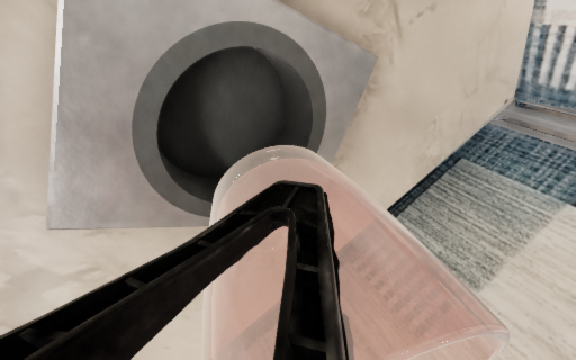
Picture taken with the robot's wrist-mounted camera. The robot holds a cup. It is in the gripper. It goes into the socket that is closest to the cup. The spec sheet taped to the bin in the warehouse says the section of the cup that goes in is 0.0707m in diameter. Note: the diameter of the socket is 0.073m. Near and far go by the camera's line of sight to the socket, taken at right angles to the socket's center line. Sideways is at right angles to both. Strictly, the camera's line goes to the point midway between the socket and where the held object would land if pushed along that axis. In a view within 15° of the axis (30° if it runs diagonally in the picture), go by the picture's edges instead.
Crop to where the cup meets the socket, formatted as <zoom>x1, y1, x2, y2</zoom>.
<zoom>90, 20, 430, 360</zoom>
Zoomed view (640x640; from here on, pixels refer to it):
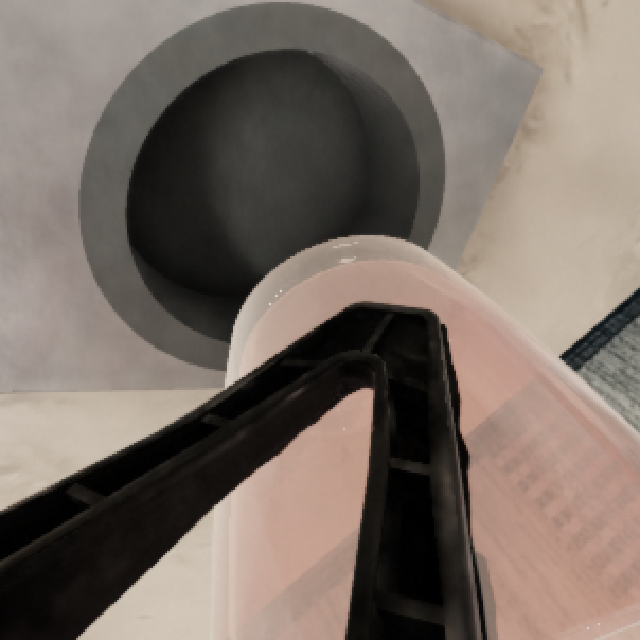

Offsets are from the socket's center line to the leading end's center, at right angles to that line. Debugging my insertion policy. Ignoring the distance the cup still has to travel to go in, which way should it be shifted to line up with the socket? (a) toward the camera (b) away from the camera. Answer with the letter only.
a

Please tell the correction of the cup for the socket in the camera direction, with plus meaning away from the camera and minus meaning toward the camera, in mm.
-31.9 mm

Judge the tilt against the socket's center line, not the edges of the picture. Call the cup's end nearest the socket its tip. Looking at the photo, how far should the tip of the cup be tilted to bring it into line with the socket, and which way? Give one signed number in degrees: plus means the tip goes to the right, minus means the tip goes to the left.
-12.7°

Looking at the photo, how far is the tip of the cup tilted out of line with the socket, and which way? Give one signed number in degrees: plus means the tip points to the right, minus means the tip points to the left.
12.7°
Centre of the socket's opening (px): (292, 216)
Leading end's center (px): (348, 331)
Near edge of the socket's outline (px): (180, 92)
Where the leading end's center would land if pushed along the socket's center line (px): (333, 315)
